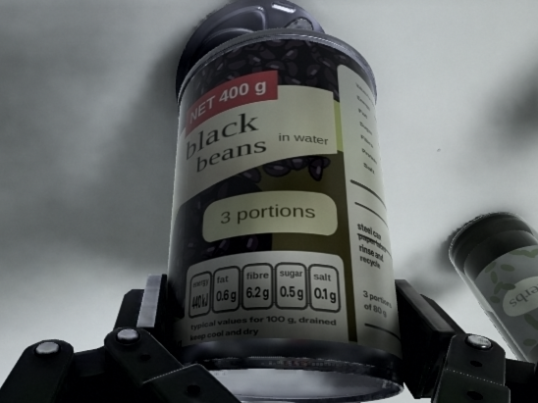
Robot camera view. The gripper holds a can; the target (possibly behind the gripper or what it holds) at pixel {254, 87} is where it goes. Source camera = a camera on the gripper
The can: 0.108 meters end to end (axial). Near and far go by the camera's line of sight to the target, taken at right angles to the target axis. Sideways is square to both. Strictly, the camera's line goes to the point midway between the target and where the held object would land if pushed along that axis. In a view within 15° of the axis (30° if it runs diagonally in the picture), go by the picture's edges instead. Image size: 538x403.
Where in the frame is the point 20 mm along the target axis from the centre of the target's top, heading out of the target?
(262, 106)
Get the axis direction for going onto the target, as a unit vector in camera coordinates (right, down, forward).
[-0.05, -0.68, 0.73]
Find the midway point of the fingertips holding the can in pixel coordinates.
(268, 294)
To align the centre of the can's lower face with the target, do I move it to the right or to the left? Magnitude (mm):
3.7 mm left
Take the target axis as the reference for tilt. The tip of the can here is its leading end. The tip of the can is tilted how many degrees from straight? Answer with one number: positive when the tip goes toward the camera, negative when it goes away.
+22°
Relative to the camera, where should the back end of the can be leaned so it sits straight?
Toward the camera
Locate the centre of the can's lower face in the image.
(273, 109)
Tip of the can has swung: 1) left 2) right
2
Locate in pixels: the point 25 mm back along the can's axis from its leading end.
(274, 163)
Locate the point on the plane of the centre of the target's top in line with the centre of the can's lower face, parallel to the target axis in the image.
(264, 86)
